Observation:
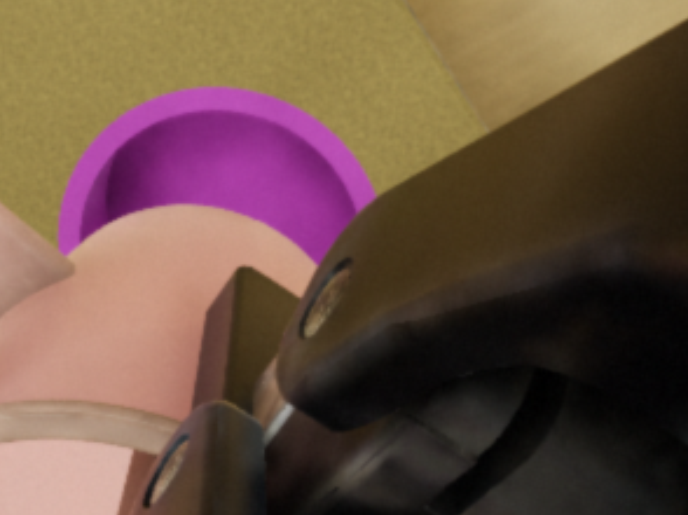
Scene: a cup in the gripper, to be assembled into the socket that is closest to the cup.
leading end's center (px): [196, 341]
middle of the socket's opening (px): [218, 248]
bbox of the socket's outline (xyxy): [80, 110, 361, 378]
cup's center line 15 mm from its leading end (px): [180, 396]
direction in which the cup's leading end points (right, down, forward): [0.18, -0.31, 0.93]
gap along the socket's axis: 55.5 mm
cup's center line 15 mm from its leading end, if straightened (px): [183, 387]
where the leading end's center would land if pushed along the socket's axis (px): [230, 224]
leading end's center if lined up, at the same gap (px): [181, 371]
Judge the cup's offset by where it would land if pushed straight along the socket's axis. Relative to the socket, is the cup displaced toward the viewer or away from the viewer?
Toward the viewer
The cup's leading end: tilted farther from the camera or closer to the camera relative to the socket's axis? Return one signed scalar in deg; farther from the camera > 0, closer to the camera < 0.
-6
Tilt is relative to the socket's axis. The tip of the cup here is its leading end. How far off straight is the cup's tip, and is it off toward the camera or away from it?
6°, toward the camera
